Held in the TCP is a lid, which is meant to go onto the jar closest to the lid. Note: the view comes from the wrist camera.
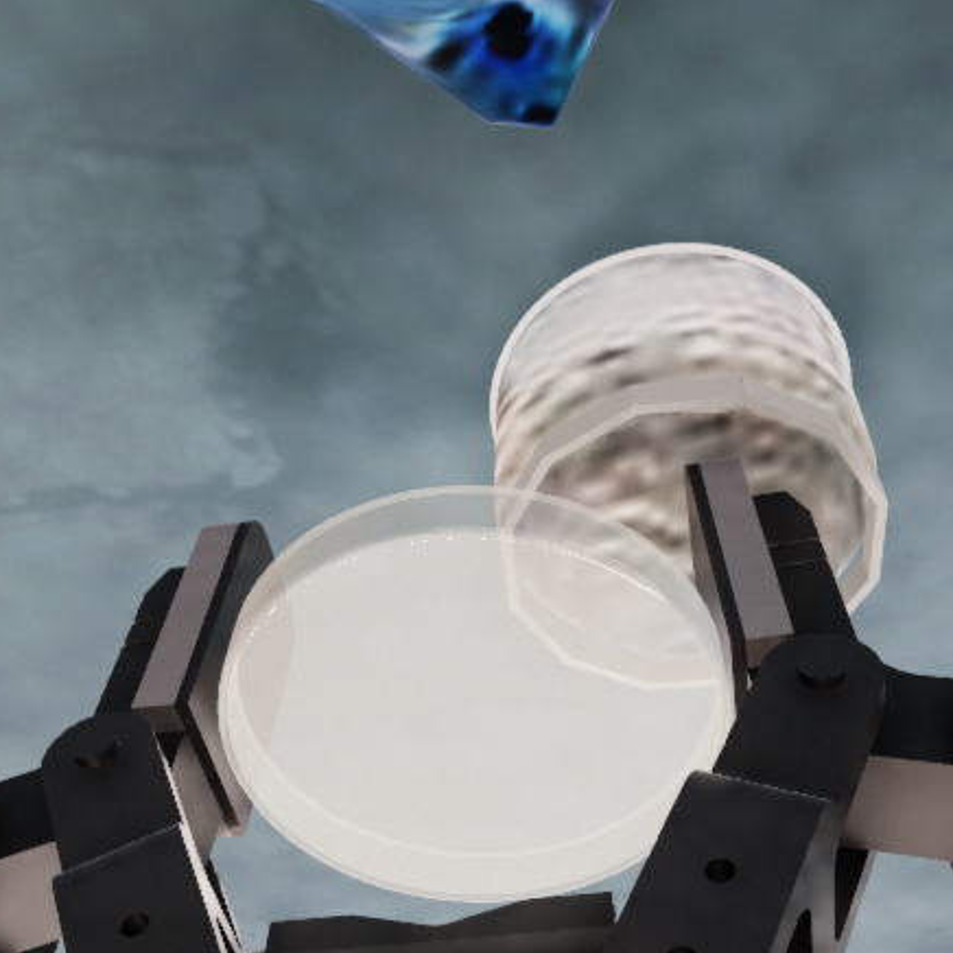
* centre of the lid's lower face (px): (476, 692)
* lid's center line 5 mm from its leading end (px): (474, 721)
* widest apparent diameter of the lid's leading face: 495 px
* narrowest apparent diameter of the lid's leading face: 370 px
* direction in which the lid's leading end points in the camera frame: [0.02, -0.61, 0.79]
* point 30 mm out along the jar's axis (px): (717, 724)
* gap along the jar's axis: 27 mm
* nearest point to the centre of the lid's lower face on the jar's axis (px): (714, 702)
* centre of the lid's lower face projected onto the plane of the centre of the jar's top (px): (480, 548)
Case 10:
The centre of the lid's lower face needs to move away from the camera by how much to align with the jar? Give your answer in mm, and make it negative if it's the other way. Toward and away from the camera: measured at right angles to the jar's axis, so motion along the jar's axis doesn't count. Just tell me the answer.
4
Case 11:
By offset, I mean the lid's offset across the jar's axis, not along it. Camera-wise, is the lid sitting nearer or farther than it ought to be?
nearer
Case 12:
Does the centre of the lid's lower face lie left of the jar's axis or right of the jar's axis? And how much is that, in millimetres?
left, 28 mm
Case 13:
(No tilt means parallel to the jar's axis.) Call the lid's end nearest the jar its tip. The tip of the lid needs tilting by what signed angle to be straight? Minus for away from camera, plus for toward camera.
+5°
